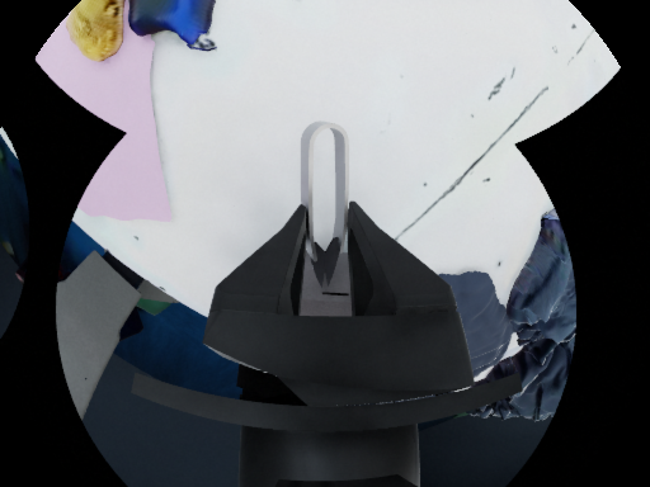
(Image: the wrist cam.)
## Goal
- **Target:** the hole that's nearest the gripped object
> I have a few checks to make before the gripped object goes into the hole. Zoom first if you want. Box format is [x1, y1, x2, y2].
[240, 200, 370, 330]
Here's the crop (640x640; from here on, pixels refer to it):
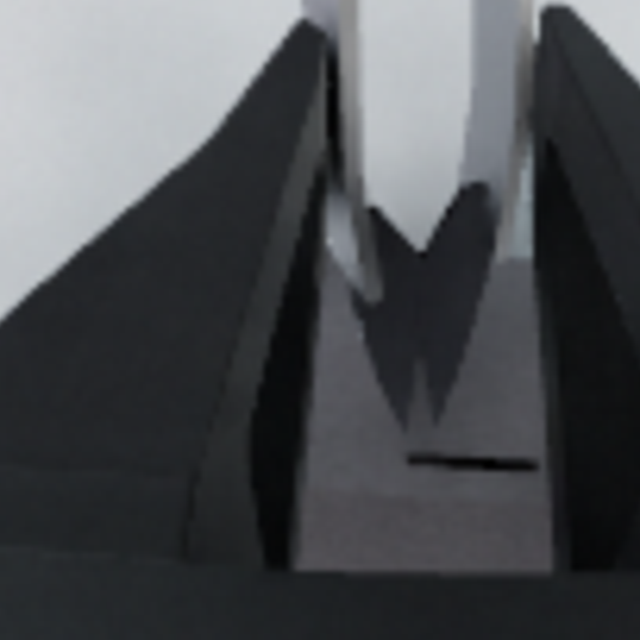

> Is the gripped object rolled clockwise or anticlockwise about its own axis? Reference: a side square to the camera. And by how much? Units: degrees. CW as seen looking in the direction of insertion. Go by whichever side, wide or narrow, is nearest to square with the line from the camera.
21° anticlockwise

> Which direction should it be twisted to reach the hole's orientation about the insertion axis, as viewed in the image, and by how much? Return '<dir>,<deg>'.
clockwise,27

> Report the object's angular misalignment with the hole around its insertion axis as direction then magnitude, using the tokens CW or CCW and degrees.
CCW 27

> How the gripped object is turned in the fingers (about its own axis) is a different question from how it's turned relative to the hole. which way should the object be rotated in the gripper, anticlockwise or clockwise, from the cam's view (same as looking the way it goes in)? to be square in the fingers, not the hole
clockwise

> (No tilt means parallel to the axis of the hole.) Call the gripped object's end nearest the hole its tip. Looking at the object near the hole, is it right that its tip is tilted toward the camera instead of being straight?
No
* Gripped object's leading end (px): (420, 432)
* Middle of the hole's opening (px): (471, 463)
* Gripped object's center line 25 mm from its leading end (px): (421, 295)
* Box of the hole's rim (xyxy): [405, 454, 537, 471]
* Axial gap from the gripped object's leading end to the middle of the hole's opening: 6.0 mm
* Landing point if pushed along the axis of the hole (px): (419, 462)
